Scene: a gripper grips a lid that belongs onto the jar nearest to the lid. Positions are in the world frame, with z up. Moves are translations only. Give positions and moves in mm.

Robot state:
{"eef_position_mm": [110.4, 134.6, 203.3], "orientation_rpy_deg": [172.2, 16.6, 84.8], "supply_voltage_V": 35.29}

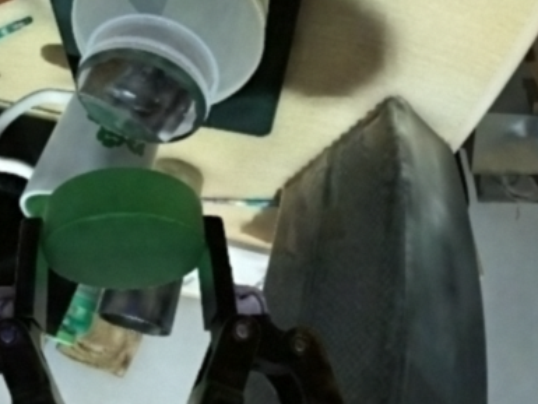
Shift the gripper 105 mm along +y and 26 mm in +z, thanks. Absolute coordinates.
[110.4, 239.6, 229.3]
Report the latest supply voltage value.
35.29 V
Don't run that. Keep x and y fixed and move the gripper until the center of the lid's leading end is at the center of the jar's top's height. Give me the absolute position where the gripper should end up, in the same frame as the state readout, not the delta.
[110.4, 134.6, 173.6]
